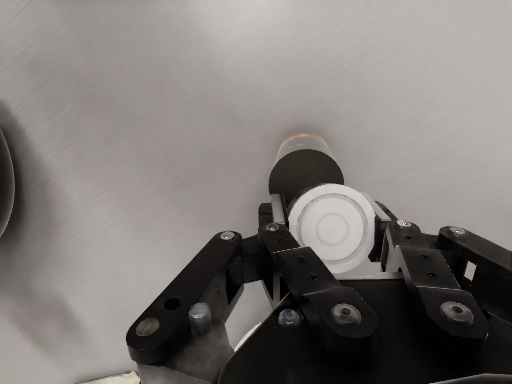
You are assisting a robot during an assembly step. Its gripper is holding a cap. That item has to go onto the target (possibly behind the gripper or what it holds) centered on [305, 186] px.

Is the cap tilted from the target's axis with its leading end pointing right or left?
left
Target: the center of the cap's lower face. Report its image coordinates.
(325,224)
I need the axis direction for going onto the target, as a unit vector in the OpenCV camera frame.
[0.13, -0.30, 0.94]
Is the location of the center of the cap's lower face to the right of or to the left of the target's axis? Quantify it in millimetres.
7.1 mm right
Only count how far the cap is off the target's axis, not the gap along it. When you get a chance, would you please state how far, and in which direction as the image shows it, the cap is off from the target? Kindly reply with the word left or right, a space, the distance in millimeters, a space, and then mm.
right 7.1 mm
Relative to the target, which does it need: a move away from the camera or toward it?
toward
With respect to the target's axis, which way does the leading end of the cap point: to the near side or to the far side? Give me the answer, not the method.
far side
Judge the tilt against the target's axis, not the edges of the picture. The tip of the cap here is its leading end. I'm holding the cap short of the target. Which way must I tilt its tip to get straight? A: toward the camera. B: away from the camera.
A
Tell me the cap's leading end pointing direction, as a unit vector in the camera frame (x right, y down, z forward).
[-0.02, -0.07, 1.00]
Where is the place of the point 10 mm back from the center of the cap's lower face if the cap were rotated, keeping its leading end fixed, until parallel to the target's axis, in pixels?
(327,233)
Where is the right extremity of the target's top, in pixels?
(344,180)
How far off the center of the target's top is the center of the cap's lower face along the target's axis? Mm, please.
20.0 mm
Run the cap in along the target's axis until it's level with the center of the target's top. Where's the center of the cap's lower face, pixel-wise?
(322,209)
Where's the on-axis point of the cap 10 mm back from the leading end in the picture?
(330,228)
